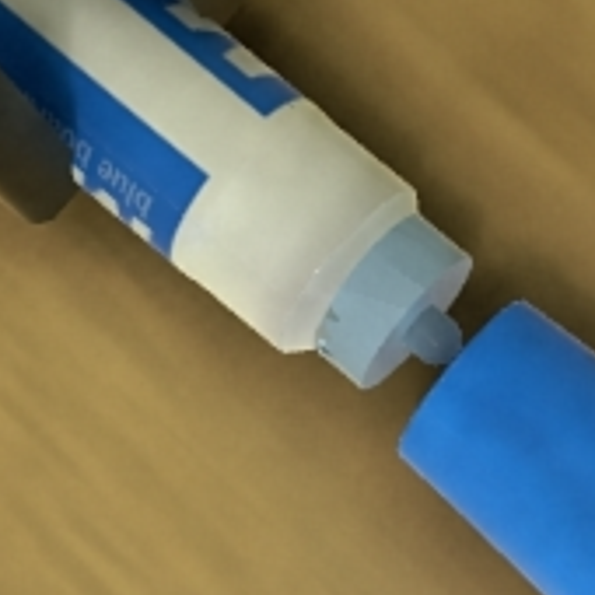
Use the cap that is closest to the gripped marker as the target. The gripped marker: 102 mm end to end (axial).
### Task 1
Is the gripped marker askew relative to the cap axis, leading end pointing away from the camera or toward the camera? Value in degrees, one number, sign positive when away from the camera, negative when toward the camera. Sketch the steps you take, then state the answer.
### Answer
Leading end at (455, 355)
30 mm back along its center line: (178, 124)
If it were straight, that would be at (177, 124)
The difference has a component of 0.7 px away from the camera
At about 3.62 px/mm, that's 0.7 / 3.62 = 0.2 mm
Its back end leans asin(0.2 / 30) = 0° that way
=> 0
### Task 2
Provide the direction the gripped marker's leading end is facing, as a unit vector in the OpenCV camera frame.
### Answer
[0.75, 0.64, -0.14]
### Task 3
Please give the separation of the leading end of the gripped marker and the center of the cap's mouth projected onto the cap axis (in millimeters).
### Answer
1.5 mm
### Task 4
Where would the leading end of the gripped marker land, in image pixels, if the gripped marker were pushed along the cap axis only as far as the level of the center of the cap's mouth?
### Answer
(470, 367)
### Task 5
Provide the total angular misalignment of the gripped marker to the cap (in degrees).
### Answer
0°
